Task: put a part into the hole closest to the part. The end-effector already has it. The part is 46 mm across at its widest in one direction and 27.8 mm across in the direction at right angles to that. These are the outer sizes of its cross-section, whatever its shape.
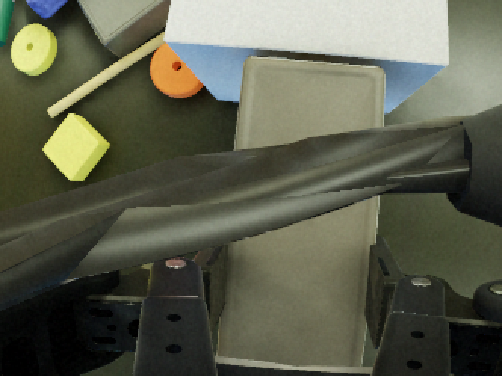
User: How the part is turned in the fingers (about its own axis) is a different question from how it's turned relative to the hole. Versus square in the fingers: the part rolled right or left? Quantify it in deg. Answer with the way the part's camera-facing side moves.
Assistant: Right, 1.6 deg
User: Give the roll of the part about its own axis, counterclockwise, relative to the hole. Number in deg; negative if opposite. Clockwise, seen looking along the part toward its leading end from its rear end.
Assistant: -1.4
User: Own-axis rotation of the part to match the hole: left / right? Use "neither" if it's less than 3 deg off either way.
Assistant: neither
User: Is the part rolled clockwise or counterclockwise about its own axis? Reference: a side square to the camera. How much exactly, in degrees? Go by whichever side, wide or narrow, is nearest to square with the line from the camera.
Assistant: Clockwise, 2.6 deg
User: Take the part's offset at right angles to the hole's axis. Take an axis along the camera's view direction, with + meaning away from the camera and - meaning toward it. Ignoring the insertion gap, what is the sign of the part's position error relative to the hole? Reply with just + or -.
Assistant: -
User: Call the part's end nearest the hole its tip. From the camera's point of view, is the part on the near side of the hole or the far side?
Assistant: The near side.
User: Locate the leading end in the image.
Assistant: (313, 72)
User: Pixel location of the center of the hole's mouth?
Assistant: (312, 71)
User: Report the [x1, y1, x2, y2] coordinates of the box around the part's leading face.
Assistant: [244, 55, 385, 86]
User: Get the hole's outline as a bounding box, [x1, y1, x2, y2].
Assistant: [246, 54, 381, 85]
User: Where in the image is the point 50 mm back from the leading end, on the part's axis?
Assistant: (301, 216)
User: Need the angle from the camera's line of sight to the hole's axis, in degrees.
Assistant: 74.7 deg
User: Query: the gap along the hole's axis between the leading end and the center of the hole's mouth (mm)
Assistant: 4.4 mm
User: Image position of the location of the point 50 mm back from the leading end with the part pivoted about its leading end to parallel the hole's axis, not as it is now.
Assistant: (300, 216)
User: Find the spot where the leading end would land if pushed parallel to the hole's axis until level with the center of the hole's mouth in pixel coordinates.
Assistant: (314, 60)
